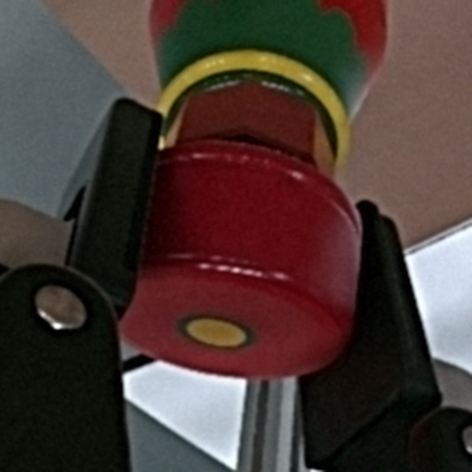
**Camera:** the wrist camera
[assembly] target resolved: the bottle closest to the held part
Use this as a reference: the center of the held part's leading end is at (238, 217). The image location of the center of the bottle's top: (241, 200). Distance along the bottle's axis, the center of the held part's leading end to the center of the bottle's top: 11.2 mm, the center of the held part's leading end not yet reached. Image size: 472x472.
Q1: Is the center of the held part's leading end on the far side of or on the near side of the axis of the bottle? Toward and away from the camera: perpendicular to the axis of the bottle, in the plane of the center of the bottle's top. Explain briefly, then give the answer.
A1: Leading end at (238, 217), bottle at (241, 200)
Gap along the axis ≈ 11.2 mm
Pushed straight on, it lands at (245, 169)
Its miss has a component of 31.8 px to the near side
Scale that way ≈ 4.65 px/mm
Offset = 31.8 / 4.65 = 6.8 mm
Answer: near side

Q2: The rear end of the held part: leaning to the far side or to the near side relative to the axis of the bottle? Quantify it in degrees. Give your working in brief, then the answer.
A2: If it were straight, the held part would be seen about 44° from end-on
It's seen about 56° from end-on
Its rear end leans 56 - 44 = 12° to the far side, so its leading end points to the near side
Answer: far side, 12 degrees

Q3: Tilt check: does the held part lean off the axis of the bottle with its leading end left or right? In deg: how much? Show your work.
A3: Leading end at (238, 217)
10 mm back along its center line: (226, 276)
If it were straight, that would be at (230, 267)
The difference has a component of 2.0 px left
At about 7.34 px/mm, that's 2.0 / 7.34 = 0.3 mm
Its rear end leans asin(0.3 / 10) = 2° that way, so its leading end points right
Answer: right, 2 degrees
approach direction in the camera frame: [0.08, -0.51, 0.86]
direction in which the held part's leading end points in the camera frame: [0.13, -0.67, 0.73]
